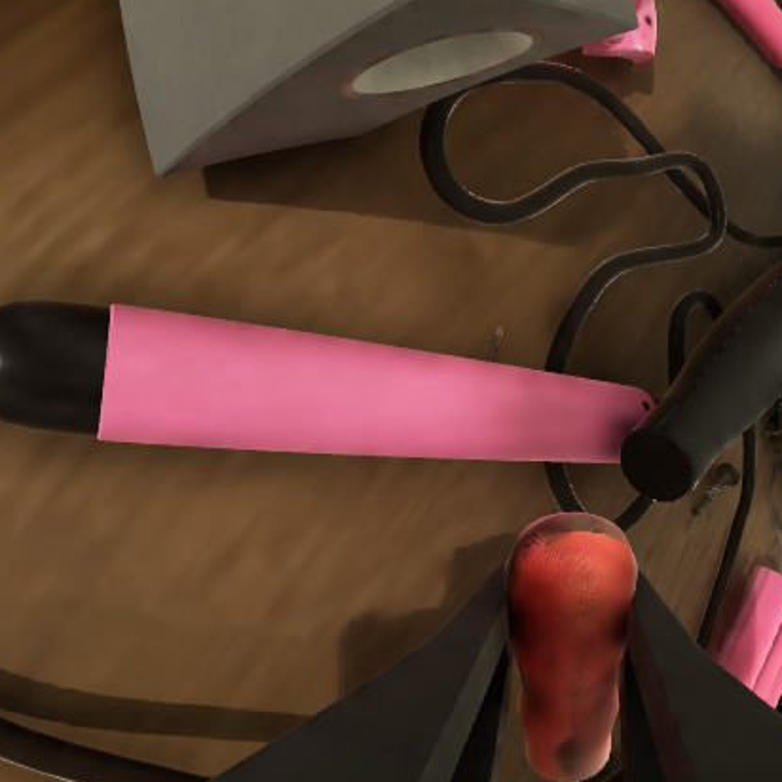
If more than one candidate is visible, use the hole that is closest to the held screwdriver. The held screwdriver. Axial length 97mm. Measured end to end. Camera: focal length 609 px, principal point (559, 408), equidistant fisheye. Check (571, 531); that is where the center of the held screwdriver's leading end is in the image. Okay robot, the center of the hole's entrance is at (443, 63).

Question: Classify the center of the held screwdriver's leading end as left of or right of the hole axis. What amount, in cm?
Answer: left, 0.02 cm

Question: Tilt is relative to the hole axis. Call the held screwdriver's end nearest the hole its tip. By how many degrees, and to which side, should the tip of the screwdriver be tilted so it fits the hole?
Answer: 13° to the left

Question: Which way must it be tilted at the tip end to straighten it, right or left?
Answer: left

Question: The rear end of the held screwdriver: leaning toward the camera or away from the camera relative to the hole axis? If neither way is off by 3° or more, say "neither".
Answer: away

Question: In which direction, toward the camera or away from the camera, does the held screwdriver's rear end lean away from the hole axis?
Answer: away

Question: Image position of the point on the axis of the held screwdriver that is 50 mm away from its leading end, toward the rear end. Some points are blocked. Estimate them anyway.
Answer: (570, 721)

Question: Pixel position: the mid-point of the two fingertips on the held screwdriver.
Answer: (569, 591)

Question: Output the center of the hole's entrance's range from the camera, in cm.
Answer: 8.4 cm

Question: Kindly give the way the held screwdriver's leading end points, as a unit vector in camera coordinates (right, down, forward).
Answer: [-0.01, -0.91, -0.41]

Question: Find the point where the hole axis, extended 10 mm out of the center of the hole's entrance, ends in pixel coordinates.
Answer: (461, 133)

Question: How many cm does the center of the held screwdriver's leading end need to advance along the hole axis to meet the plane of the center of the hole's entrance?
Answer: 7.06 cm

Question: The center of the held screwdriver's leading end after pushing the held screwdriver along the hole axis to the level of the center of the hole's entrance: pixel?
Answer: (441, 63)
